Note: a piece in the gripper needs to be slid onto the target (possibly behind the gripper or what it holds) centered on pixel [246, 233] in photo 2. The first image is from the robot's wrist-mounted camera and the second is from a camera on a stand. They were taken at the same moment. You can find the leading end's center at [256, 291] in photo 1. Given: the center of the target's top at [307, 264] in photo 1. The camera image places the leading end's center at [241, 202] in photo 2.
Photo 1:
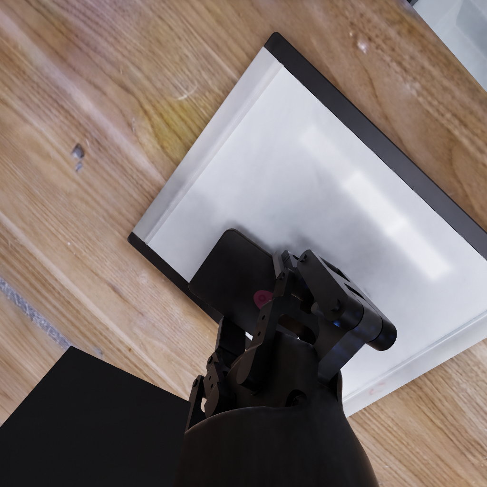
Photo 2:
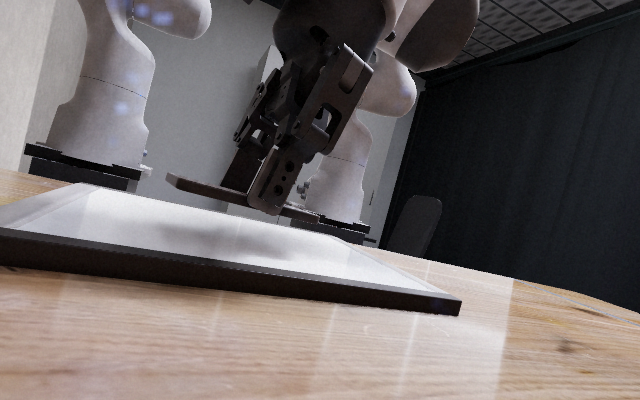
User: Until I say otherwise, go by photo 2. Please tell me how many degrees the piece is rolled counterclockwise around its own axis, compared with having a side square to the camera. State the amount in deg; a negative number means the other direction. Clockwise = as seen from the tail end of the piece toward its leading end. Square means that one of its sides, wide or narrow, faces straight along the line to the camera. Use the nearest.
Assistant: 19
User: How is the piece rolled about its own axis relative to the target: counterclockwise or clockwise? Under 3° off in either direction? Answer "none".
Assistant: counterclockwise
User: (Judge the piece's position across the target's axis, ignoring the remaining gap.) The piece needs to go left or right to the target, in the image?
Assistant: Right
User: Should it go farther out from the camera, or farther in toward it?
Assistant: Farther out from the camera, 42 mm.
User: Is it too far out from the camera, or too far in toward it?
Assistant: Too far in toward the camera, 42 mm.
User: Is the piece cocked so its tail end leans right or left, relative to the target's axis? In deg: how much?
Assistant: right, 2°
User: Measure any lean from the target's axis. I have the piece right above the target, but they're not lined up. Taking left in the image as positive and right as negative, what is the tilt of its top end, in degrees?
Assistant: -2°
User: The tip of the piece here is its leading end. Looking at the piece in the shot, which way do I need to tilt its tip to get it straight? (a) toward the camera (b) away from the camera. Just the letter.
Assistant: b
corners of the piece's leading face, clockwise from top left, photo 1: [230, 224], [332, 298], [280, 351], [188, 285]
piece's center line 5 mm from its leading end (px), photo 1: [255, 294]
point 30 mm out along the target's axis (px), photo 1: [308, 278]
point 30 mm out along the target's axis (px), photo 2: [255, 199]
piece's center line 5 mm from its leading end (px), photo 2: [243, 196]
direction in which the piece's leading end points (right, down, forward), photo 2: [-0.28, 0.96, -0.02]
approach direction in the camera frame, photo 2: [-0.26, 0.97, 0.02]
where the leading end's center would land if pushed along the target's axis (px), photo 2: [231, 240]
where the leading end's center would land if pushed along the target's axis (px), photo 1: [261, 278]
